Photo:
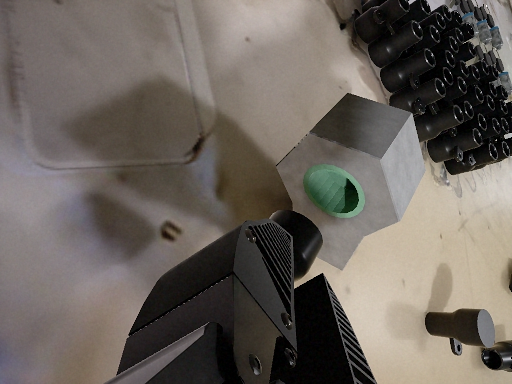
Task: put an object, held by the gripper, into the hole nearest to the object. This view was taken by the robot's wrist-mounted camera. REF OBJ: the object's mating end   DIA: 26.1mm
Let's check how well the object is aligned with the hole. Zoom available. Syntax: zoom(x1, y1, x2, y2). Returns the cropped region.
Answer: zoom(190, 120, 360, 290)
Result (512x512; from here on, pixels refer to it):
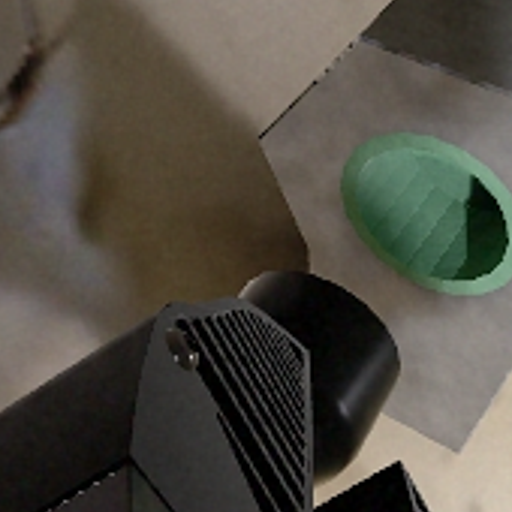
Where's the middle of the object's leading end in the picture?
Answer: [317, 339]
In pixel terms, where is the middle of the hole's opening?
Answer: [429, 217]
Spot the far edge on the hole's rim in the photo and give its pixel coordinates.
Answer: [396, 259]
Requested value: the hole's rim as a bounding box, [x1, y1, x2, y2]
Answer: [355, 148, 509, 280]
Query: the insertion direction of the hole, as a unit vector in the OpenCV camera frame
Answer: [0.57, -0.59, 0.57]
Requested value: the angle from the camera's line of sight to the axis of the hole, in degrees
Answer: 47
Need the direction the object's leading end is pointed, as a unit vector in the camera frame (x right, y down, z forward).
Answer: [0.50, -0.59, 0.63]
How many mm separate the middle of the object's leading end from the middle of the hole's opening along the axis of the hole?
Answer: 31.0 mm
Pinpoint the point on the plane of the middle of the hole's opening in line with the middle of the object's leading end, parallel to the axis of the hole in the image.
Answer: [410, 215]
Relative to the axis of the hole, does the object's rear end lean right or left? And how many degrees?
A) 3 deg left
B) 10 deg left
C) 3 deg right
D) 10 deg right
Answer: C
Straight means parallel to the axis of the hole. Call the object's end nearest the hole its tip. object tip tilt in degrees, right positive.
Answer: -3
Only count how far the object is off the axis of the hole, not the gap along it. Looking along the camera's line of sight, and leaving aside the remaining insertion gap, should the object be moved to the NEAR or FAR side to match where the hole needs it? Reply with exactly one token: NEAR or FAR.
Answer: NEAR
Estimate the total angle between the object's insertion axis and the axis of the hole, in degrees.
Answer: 5
